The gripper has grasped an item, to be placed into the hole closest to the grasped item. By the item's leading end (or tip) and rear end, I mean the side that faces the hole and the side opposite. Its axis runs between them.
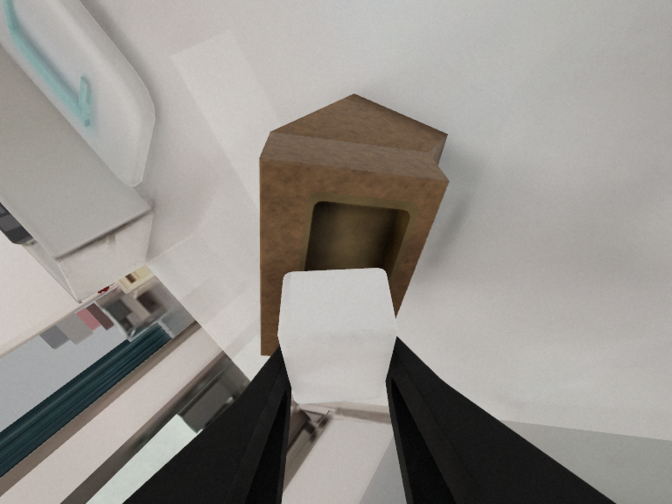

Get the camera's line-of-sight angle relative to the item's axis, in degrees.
58 deg
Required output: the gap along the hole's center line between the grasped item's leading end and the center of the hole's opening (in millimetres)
17.6 mm
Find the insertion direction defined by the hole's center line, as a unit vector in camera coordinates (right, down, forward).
[-0.04, -0.61, 0.79]
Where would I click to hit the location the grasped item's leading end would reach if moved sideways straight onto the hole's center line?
(352, 298)
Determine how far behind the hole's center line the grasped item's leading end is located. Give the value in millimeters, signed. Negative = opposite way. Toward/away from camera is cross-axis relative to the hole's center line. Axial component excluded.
7.9
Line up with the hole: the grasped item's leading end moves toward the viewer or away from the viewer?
toward
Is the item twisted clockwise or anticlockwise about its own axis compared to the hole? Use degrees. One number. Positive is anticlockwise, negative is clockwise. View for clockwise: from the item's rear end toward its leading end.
10
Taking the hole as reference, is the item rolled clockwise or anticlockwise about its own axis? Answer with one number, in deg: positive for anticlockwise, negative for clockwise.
10
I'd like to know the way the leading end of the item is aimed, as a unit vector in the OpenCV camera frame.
[-0.04, -0.72, 0.69]
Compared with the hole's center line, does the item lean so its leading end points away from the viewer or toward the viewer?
toward
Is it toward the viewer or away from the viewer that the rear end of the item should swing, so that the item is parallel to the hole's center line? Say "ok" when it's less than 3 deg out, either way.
toward
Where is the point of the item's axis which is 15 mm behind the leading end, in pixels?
(336, 352)
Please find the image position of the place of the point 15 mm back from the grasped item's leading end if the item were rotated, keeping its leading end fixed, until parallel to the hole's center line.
(336, 348)
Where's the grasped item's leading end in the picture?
(334, 314)
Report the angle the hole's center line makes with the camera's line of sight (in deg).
41 deg
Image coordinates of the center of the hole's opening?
(348, 266)
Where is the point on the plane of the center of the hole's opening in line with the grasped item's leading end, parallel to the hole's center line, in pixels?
(333, 282)
